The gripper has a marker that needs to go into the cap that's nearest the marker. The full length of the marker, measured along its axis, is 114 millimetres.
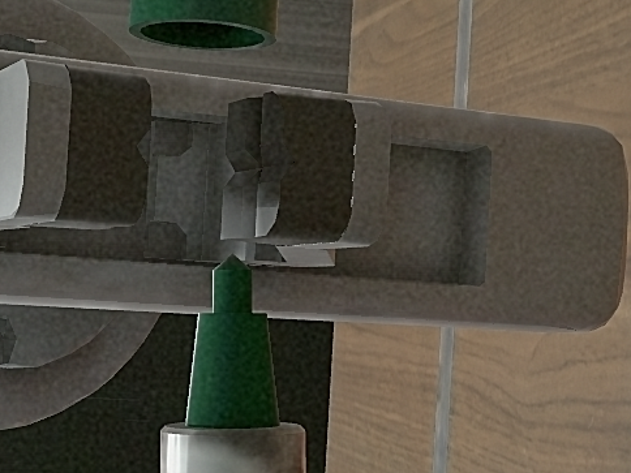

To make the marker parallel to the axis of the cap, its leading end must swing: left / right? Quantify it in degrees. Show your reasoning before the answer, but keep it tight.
Leading end at [232, 253]
20 mm back along its center line: [232, 425]
If it were straight, that would be at [221, 425]
The difference has a component of 10.9 px right
At about 8.62 px/mm, that's 10.9 / 8.62 = 1.3 mm
Its back end leans asin(1.3 / 20) = 4° that way, so its leading end points left
Answer: 4° right
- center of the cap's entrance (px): [202, 35]
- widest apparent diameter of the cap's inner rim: 124 px
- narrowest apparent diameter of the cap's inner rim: 25 px
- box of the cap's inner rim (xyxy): [140, 21, 264, 48]
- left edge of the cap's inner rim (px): [139, 31]
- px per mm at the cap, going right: 8.4
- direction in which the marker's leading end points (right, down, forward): [0.00, -1.00, 0.06]
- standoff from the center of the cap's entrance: 25.9 mm
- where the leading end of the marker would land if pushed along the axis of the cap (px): [246, 34]
